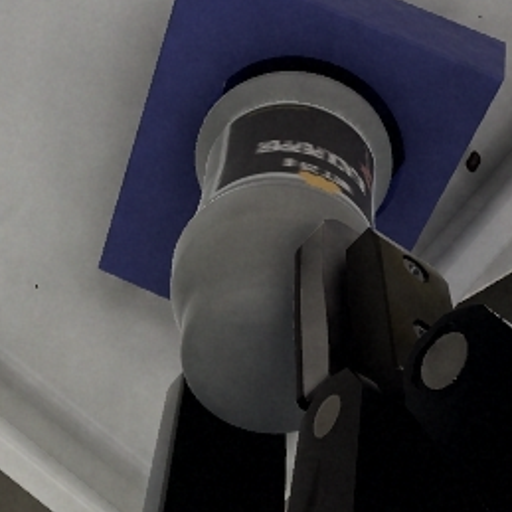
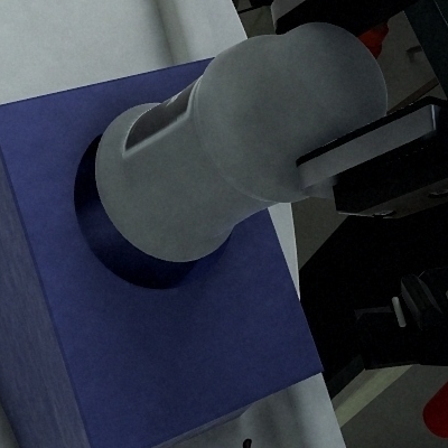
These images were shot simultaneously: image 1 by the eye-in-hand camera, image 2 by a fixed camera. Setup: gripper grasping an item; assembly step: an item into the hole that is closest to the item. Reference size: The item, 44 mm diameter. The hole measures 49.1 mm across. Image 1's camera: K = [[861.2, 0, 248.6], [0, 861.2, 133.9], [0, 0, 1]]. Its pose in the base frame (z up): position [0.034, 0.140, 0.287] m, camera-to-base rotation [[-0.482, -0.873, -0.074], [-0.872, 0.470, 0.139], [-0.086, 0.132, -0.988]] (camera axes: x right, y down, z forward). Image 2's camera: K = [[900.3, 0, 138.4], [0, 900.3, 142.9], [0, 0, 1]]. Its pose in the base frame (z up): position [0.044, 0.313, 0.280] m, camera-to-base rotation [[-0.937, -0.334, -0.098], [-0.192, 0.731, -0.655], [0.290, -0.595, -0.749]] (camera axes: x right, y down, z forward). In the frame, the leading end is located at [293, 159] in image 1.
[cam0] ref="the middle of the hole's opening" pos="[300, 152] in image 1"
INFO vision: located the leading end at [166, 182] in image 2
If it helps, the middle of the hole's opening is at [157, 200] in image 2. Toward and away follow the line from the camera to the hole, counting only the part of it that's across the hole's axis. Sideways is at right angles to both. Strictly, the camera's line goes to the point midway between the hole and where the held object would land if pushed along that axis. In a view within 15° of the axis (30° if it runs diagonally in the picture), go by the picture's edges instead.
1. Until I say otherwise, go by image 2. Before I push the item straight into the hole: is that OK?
No. Swing the item's back end 2.9 degrees toward the bottom of the picture and 9.0 degrees to the near side, pivoting on its leading end. Move the item 3 mm toward the bottom of the picture. Then slide it straight in.
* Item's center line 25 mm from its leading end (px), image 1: [286, 218]
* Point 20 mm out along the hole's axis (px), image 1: [280, 195]
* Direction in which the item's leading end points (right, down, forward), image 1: [0.10, -0.45, 0.89]
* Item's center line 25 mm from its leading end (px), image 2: [218, 151]
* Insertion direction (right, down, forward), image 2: [-0.40, 0.25, 0.88]
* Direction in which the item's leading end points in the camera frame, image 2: [-0.50, 0.34, 0.80]
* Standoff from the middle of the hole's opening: 10 mm
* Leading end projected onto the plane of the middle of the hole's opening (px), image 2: [151, 189]
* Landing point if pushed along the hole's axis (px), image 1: [302, 139]
